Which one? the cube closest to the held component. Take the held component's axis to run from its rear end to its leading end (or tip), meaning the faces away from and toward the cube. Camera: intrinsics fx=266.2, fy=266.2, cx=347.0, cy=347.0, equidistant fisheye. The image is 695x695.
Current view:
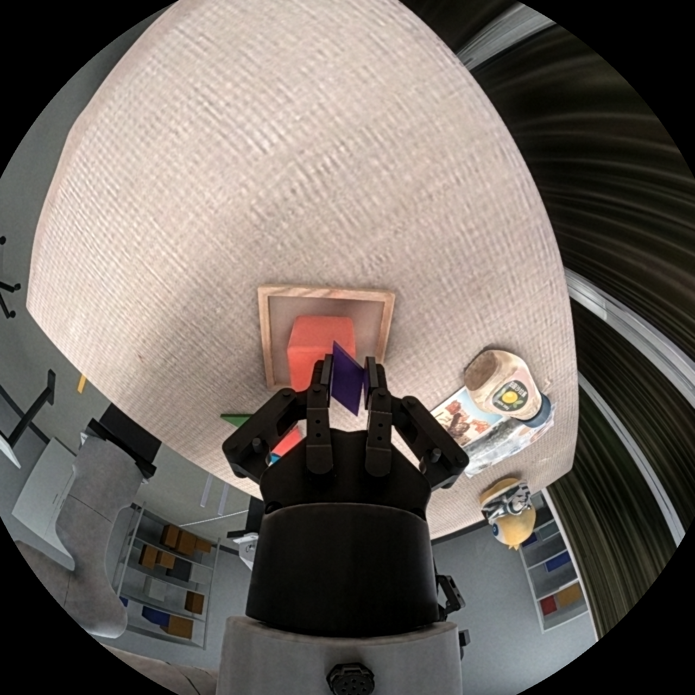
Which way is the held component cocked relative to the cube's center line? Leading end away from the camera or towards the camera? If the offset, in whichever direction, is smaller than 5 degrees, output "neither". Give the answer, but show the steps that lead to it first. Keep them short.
If it were straight, the held component would be seen about 41° from end-on
It's seen about 41° from end-on
Its rear end leans 41 - 41 = 0°
Final answer: neither
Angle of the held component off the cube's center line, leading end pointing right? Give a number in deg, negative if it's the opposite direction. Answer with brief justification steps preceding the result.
Leading end at [346, 380]
10 mm back along its center line: [346, 388]
If it were straight, that would be at [347, 388]
The difference has a component of 0.7 px left
At about 1.26 px/mm, that's 0.7 / 1.26 = 0.6 mm
Its rear end leans asin(0.6 / 10) = 3° that way, so its leading end points right
Final answer: 3
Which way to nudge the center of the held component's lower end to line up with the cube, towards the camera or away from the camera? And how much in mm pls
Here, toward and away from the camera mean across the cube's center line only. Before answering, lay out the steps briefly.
Leading end at [346, 380], cube at [321, 375]
Gap along the axis ≈ 2.1 mm
Pushed straight on, it lands at [346, 378]
Its miss has a component of 3.2 px away from the camera
Scale that way ≈ 0.94 px/mm
Offset = 3.2 / 0.94 = 3.4 mm
Final answer: Towards, 3.4 mm
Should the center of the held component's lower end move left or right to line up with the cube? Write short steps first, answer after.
Leading end at [346, 380], cube at [321, 375]
Gap along the axis ≈ 2.1 mm
Pushed straight on, it lands at [346, 378]
Its miss has a component of 25.1 px right
Scale that way ≈ 1.22 px/mm
Offset = 25.1 / 1.22 = 20.6 mm
Final answer: Left
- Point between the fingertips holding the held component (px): [349, 370]
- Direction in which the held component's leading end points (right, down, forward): [0.01, -0.55, 0.83]
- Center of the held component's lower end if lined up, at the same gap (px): [321, 377]
